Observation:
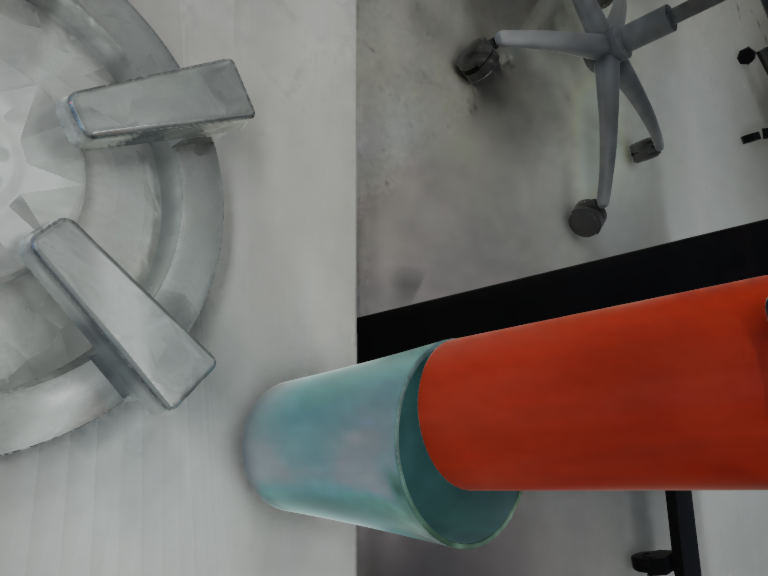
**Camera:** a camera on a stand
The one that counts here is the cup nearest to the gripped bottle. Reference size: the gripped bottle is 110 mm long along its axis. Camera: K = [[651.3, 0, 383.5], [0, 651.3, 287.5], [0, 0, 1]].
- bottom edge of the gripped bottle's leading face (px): (471, 490)
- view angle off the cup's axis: 50.5 degrees
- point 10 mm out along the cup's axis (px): (503, 438)
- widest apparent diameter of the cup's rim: 201 px
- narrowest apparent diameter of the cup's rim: 125 px
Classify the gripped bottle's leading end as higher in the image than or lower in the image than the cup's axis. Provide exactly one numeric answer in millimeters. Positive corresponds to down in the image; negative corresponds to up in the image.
-6.0
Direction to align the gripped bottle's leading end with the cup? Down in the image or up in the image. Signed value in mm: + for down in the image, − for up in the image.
6.0
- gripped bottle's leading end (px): (463, 413)
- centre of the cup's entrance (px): (468, 439)
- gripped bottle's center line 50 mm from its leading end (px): (689, 389)
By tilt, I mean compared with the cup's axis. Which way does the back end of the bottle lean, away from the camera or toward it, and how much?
Away from the camera, 3.8 degrees.
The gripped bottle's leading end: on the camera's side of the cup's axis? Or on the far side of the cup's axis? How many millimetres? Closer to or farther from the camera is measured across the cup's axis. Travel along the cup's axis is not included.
camera's side, 2.4 mm
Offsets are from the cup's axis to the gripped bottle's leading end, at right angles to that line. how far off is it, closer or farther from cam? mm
closer, 2.4 mm
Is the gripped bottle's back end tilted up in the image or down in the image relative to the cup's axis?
up
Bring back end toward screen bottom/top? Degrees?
Toward screen bottom, 1.6°
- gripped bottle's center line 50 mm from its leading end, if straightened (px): (683, 397)
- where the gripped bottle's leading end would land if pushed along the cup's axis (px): (459, 413)
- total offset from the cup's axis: 6.5 mm
